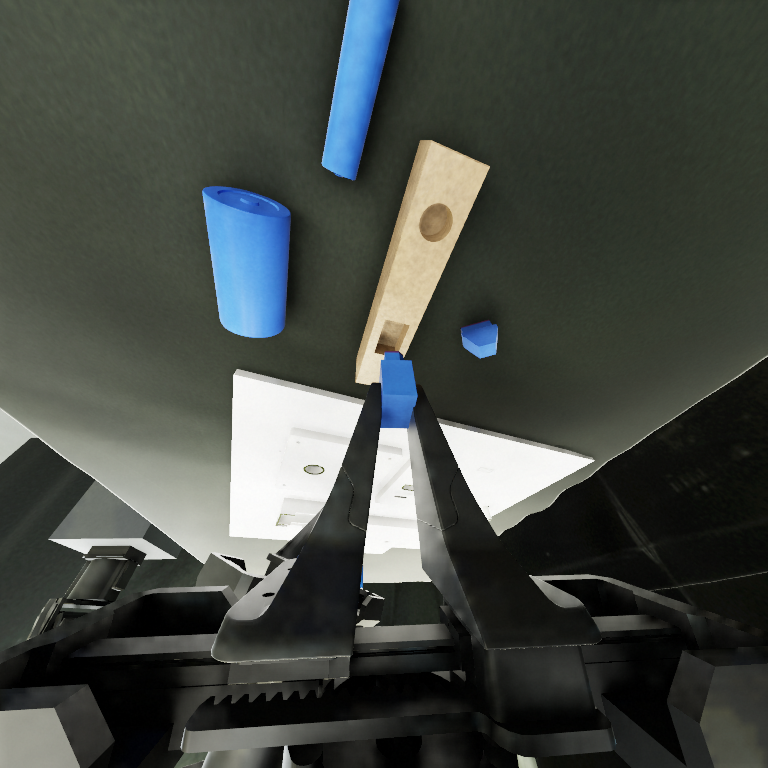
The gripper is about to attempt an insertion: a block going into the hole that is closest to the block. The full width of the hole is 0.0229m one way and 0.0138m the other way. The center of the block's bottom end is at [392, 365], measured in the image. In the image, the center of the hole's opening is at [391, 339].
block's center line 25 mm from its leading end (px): [396, 409]
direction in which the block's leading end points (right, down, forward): [-0.04, -0.73, 0.68]
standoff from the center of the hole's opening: 31.8 mm
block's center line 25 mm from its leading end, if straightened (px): [396, 407]
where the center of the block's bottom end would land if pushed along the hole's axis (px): [388, 328]
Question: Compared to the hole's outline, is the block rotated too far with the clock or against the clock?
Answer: against
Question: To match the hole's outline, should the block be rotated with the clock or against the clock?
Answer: with
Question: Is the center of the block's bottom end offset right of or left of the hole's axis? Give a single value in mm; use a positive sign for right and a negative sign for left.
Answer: -0.9
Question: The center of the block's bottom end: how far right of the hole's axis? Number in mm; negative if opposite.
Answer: -0.9
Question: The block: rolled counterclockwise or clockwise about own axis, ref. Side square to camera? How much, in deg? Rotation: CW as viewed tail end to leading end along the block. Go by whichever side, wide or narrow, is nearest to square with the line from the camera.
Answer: clockwise, 9°
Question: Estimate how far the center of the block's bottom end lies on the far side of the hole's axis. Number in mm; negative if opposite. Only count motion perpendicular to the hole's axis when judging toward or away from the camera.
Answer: -7.7
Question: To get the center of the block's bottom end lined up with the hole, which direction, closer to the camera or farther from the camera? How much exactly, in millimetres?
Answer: farther, 7.7 mm
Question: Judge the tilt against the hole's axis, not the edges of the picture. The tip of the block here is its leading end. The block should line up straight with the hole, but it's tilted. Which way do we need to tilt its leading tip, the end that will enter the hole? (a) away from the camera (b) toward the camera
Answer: a
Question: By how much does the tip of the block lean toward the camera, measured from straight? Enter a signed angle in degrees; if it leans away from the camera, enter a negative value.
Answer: 3°
